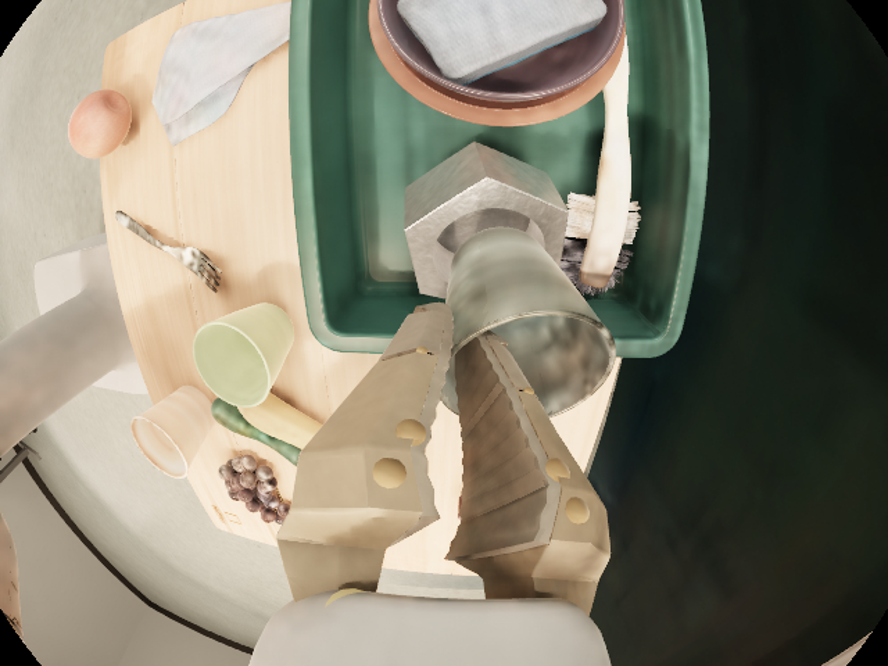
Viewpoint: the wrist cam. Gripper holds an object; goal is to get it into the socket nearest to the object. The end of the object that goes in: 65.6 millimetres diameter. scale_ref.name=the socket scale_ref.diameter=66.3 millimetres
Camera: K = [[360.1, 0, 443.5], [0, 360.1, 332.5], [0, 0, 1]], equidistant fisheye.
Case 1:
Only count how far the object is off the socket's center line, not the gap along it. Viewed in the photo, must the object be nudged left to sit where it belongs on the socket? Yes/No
Yes
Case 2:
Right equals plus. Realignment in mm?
-3.0 mm
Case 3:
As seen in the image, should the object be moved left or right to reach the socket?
Left
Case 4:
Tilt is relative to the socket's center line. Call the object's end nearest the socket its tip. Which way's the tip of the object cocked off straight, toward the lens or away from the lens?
Away
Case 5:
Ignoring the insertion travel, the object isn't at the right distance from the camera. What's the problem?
It's too far from the camera.
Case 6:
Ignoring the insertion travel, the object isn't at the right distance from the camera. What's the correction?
Bring it closer to the camera.
